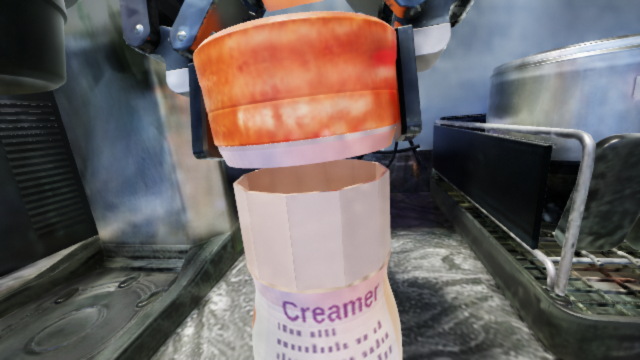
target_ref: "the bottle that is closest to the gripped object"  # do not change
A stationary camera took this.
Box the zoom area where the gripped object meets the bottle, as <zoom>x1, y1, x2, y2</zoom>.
<zoom>140, 0, 480, 340</zoom>
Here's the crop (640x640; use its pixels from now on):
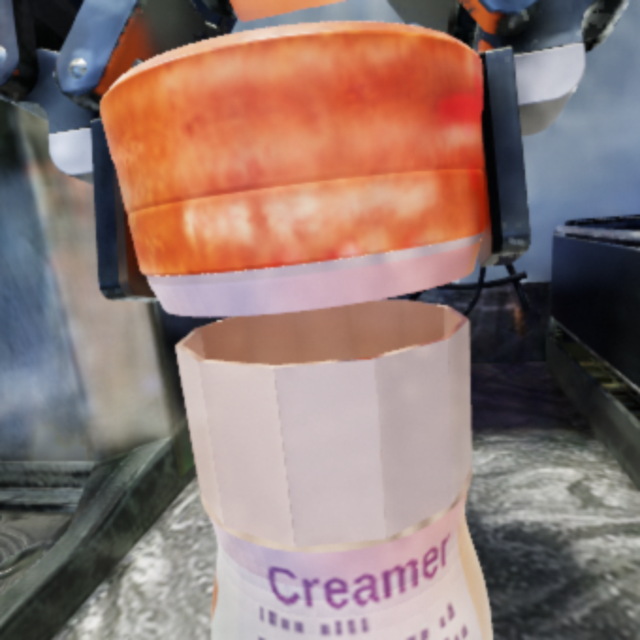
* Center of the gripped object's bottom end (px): (319, 282)
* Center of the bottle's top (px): (323, 324)
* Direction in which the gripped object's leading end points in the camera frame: [0.12, 0.96, 0.24]
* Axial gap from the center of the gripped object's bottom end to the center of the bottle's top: 10.0 mm
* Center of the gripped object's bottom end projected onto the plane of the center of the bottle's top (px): (323, 327)
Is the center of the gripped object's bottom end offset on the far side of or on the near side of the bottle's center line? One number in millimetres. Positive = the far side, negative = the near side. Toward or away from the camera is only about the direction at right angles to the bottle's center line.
-3.0
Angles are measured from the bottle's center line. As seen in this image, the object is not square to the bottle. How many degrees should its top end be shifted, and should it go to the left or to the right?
2 degrees, to the right
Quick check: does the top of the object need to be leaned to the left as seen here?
No.
